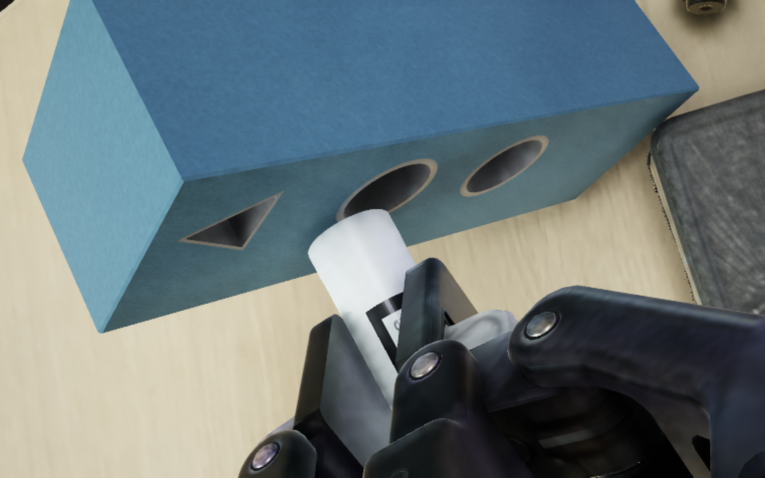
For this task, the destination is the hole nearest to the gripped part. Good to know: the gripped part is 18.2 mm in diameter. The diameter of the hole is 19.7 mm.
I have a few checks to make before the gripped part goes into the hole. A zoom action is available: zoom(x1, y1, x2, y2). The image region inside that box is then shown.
zoom(190, 80, 510, 400)
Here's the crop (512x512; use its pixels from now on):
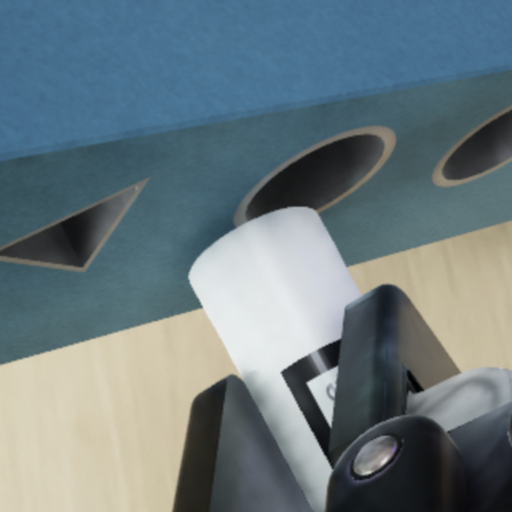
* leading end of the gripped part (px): (252, 245)
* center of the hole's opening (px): (315, 181)
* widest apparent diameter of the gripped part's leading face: 144 px
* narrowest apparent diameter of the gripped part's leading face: 46 px
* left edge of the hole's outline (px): (246, 220)
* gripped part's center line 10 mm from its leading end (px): (288, 312)
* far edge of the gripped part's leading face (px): (265, 263)
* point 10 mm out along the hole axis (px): (354, 248)
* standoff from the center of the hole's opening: 2.3 mm
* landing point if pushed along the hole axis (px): (244, 230)
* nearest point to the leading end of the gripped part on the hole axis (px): (324, 196)
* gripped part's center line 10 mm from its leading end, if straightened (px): (289, 311)
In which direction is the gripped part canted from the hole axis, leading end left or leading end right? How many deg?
1 deg right
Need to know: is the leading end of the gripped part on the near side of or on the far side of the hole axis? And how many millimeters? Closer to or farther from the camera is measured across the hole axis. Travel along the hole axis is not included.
2.5 mm to the far side
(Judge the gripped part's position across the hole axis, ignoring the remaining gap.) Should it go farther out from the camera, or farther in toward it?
Farther in toward the camera, 2.5 mm.
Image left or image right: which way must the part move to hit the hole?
Image right
